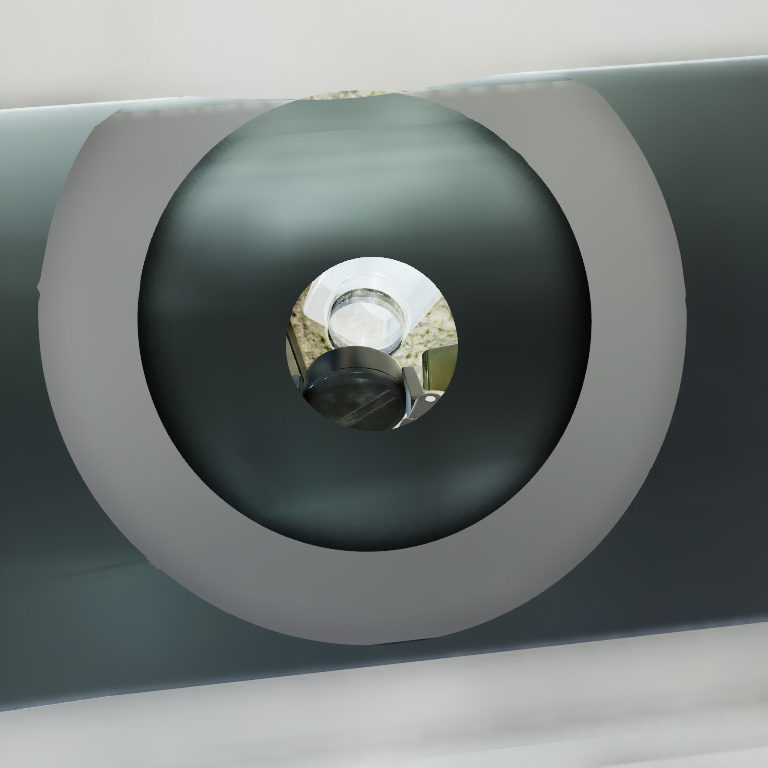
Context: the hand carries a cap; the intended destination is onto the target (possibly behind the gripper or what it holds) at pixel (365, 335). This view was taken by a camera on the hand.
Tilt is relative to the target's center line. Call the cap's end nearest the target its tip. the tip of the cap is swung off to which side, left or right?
left
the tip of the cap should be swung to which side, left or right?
right
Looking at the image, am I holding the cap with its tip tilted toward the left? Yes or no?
Yes
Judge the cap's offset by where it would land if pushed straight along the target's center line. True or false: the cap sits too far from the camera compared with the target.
True
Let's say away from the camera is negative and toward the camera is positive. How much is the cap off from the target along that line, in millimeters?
-7.1 mm
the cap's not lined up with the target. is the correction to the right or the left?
to the right
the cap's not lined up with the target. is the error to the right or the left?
to the left
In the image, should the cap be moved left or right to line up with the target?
Right
